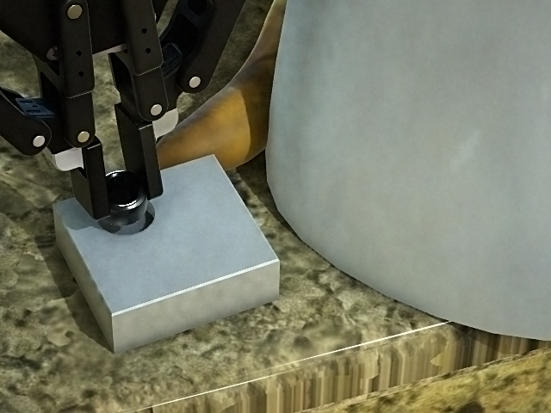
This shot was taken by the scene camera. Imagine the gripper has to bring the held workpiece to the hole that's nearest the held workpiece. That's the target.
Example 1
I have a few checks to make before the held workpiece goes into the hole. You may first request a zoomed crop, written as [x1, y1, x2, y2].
[80, 160, 200, 280]
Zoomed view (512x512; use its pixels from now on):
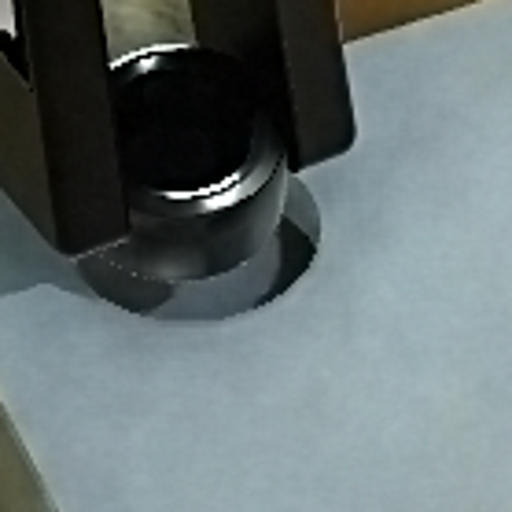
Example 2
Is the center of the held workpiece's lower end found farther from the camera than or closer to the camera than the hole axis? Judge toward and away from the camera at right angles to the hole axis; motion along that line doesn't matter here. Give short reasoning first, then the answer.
Lower end at (177, 198), hole at (194, 231)
Gap along the axis ≈ 9.1 mm
Pushed straight in, it lands at (181, 264)
Its miss has a component of 31.6 px closer to the camera
Scale that way ≈ 7.61 px/mm
Offset = 31.6 / 7.61 = 4.2 mm
=> Closer
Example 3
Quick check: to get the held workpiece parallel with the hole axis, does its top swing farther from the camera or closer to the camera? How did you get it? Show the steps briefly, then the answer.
Lower end at (177, 198)
10 mm back along its center line: (180, 137)
If it were straight, that would be at (172, 124)
The difference has a component of 13.0 px closer to the camera
At about 7.66 px/mm, that's 13.0 / 7.66 = 1.7 mm
Its top leans asin(1.7 / 10) = 10° that way, so its lower end points farther from the camera
=> Farther
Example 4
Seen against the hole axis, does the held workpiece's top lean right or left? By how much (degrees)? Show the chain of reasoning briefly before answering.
Lower end at (177, 198)
10 mm back along its center line: (180, 137)
If it were straight, that would be at (172, 124)
The difference has a component of 6.9 px right
At about 10.73 px/mm, that's 6.9 / 10.73 = 0.6 mm
Its top leans asin(0.6 / 10) = 3° that way, so its lower end points left
=> Right, 3 degrees
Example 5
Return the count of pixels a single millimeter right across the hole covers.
10.5
